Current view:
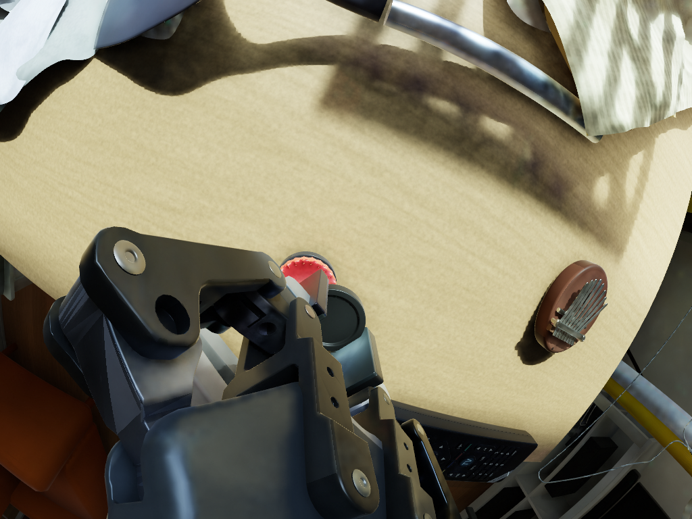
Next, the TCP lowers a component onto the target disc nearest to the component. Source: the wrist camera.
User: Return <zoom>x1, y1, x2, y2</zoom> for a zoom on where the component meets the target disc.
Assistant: <zoom>200, 230, 390, 420</zoom>
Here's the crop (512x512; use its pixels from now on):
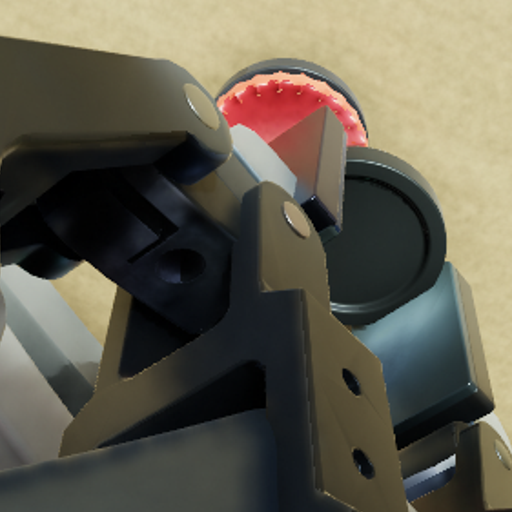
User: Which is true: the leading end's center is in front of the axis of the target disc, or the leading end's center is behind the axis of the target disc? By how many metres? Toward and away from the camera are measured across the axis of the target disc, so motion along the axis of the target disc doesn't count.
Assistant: 0.008 m behind
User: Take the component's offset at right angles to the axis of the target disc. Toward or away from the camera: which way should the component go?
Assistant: Toward the camera
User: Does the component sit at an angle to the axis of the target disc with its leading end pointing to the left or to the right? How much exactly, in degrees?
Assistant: 3.6° right
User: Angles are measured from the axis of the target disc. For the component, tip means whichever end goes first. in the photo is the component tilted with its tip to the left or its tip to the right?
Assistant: right
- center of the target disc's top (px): (281, 164)
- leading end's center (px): (352, 230)
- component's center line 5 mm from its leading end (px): (351, 243)
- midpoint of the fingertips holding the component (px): (350, 230)
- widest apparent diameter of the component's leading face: 183 px
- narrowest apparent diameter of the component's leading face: 161 px
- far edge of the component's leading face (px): (351, 307)
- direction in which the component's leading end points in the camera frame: [-0.02, -0.28, 0.96]
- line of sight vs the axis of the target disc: 21.7°
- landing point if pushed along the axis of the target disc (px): (350, 205)
